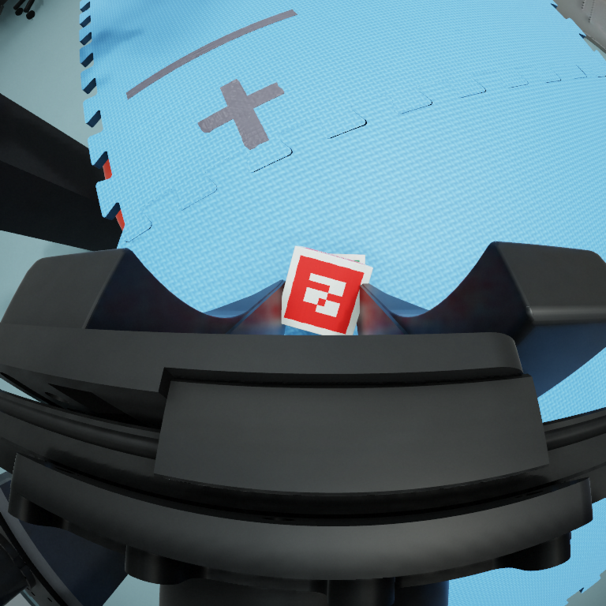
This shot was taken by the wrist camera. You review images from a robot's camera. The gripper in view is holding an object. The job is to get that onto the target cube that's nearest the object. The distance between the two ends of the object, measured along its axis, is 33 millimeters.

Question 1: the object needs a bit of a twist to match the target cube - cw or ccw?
ccw
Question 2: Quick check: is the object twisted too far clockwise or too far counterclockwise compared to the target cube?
clockwise
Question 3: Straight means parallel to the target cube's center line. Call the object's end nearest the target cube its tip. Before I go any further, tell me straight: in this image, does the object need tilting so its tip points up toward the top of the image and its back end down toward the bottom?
No
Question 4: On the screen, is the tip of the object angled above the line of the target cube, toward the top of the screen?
Yes
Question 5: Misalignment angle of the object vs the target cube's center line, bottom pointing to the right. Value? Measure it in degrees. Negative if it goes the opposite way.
-1.4
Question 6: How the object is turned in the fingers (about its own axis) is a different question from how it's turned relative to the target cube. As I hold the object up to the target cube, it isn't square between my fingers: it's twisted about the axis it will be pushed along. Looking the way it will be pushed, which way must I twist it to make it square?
Counterclockwise
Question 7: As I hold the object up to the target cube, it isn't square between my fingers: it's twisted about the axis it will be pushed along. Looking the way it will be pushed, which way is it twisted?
Clockwise
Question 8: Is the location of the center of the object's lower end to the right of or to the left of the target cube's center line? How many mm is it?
5.3 mm left
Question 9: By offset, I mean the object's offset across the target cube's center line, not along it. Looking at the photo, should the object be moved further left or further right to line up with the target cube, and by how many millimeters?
Further right, 5.3 mm
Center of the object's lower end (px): [323, 285]
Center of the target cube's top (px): [333, 284]
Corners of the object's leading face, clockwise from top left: [300, 245], [363, 263], [345, 324], [284, 307]
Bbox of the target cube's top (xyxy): [301, 252, 365, 317]
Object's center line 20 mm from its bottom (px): [323, 290]
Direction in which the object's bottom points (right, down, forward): [0.06, -0.18, 0.98]
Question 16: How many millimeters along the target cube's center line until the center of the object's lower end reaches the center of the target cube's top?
Unclear when looking along the axis: roughly 0 to 11 mm. A side view would help.
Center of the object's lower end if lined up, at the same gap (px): [333, 284]
